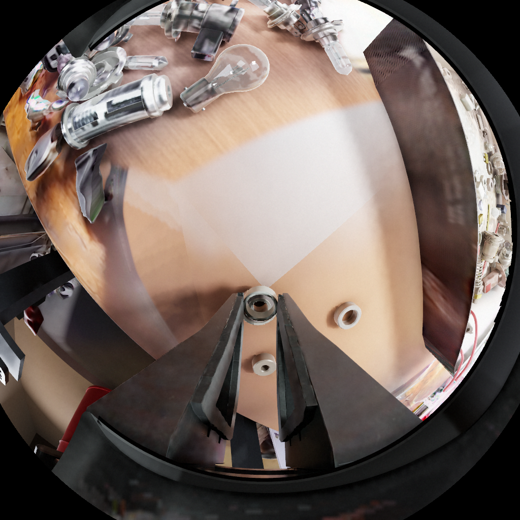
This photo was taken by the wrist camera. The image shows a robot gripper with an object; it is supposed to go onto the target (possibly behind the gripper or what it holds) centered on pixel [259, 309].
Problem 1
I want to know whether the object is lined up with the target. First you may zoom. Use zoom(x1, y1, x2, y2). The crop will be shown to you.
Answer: zoom(220, 250, 320, 350)
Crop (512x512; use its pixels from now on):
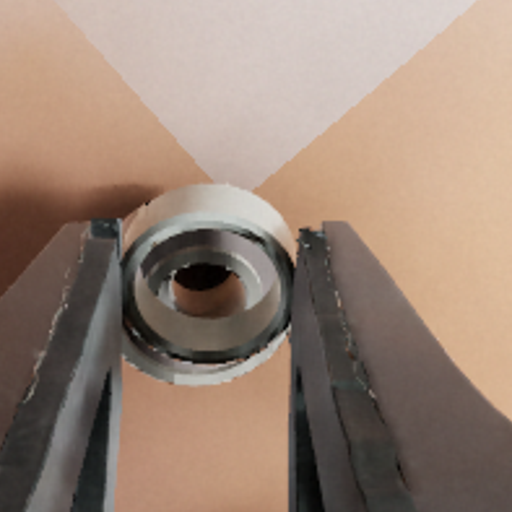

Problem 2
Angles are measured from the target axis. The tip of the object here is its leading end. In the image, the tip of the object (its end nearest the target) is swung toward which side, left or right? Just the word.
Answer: right

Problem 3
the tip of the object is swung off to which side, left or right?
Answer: right

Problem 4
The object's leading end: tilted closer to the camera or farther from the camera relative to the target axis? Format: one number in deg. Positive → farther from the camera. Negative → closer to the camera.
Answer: -1.1

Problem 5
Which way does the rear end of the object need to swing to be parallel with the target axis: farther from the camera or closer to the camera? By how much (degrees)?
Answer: closer, 1.1 deg

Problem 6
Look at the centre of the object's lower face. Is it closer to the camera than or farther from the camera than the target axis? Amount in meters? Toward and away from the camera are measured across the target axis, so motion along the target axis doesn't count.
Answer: closer, 0.007 m

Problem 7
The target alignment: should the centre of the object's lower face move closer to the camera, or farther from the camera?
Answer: farther

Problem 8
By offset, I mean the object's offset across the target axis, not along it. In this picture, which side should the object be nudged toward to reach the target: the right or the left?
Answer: It should be nudged toward the left.

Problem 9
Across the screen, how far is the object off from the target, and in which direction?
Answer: 2 mm to the right
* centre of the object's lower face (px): (209, 258)
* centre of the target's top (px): (202, 305)
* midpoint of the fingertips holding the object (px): (207, 273)
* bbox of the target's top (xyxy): [100, 215, 299, 388]
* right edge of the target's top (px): (299, 276)
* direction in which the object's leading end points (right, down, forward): [0.03, -0.33, 0.94]
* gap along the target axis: 0.004 m
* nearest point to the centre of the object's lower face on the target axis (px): (207, 323)
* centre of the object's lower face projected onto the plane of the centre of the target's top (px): (204, 242)
